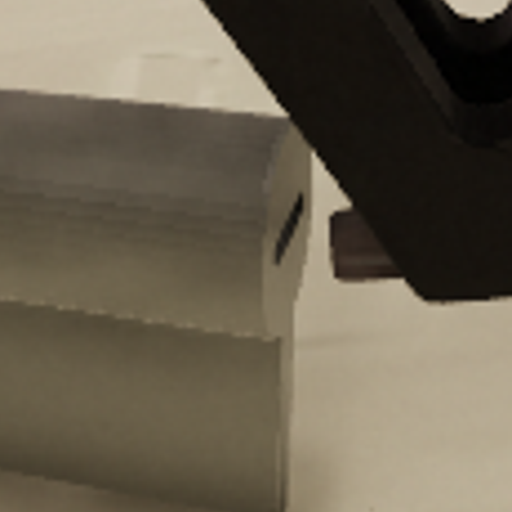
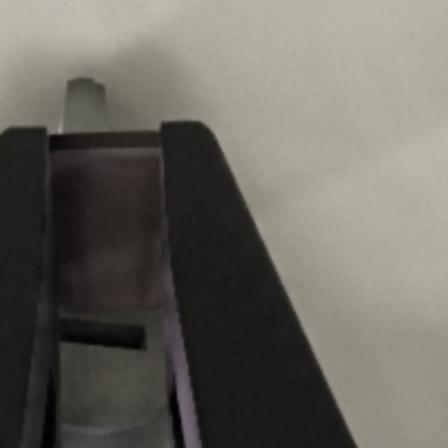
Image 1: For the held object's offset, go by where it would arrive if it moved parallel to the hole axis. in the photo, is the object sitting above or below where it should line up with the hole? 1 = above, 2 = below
2
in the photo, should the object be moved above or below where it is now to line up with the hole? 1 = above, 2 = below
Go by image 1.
1
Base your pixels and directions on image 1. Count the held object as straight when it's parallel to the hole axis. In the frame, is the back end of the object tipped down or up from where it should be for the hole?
up
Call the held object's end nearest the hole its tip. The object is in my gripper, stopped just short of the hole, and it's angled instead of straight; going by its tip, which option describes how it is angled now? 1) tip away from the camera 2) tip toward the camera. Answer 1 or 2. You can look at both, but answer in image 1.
2
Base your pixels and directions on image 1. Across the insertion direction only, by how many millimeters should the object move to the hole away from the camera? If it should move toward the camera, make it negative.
+1.5 mm
